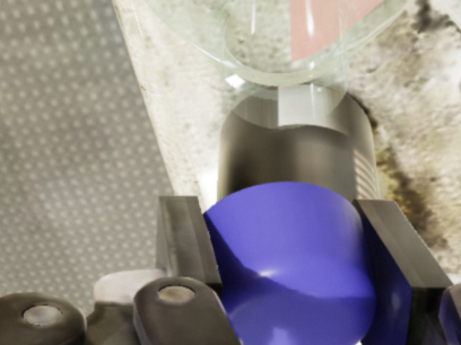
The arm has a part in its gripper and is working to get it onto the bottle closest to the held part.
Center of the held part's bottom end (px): (274, 240)
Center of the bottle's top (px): (283, 80)
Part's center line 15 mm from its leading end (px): (285, 306)
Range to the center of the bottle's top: 18.8 cm
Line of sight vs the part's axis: 50°
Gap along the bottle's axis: 33.5 mm
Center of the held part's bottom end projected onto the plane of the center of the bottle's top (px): (273, 122)
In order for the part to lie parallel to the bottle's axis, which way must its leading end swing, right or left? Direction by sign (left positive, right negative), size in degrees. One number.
-6
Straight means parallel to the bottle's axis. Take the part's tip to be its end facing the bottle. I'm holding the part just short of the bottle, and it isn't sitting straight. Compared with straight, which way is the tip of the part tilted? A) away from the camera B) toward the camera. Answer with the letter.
B
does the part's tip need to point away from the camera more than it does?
yes
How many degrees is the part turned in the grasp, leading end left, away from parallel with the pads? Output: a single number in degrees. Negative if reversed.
0
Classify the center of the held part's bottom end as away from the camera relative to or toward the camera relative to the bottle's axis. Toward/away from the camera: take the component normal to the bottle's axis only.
Away
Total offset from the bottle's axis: 11.1 mm
